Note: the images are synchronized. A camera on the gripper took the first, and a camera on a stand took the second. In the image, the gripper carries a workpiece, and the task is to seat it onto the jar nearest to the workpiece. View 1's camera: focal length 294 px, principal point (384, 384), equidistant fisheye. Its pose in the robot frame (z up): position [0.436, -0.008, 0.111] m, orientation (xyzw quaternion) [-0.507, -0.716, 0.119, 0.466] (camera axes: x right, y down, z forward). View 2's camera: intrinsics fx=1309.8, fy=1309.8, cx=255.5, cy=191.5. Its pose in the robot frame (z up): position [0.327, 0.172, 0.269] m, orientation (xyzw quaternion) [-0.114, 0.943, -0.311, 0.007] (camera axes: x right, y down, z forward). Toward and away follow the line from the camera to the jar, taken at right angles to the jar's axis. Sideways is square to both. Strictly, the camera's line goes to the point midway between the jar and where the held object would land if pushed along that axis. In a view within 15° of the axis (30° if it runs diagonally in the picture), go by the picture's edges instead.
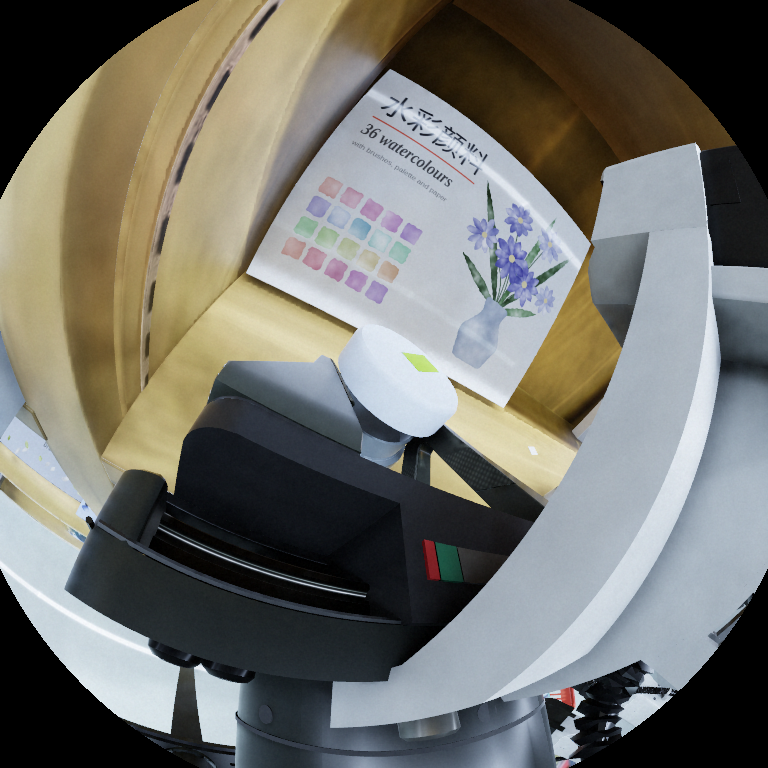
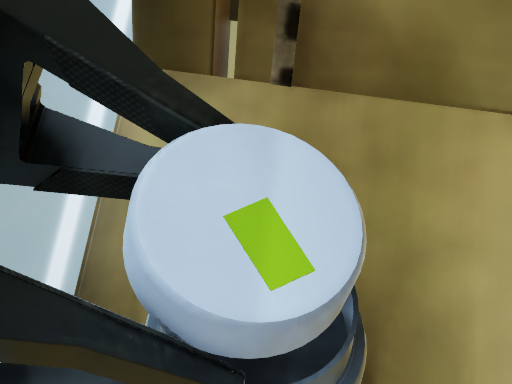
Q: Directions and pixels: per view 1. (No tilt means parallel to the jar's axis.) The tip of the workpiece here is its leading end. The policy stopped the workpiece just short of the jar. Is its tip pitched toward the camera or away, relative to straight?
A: Its tip is pitched toward the camera.
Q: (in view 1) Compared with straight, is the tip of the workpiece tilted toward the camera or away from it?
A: The tip is tilted 8° toward the camera.
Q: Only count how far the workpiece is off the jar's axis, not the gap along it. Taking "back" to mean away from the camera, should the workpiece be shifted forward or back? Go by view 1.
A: back
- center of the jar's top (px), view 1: (378, 403)
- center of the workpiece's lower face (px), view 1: (389, 390)
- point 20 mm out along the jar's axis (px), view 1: (406, 371)
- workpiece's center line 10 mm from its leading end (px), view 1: (405, 371)
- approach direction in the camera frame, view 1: [-0.55, 0.64, 0.54]
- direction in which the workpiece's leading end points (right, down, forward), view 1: [-0.58, 0.70, 0.42]
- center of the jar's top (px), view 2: (259, 303)
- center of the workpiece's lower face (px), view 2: (238, 253)
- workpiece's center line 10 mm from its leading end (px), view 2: (247, 228)
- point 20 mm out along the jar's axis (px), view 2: (265, 249)
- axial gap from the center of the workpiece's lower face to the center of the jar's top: 13 mm
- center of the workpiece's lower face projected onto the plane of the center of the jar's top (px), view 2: (235, 287)
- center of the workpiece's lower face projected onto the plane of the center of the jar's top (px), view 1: (372, 409)
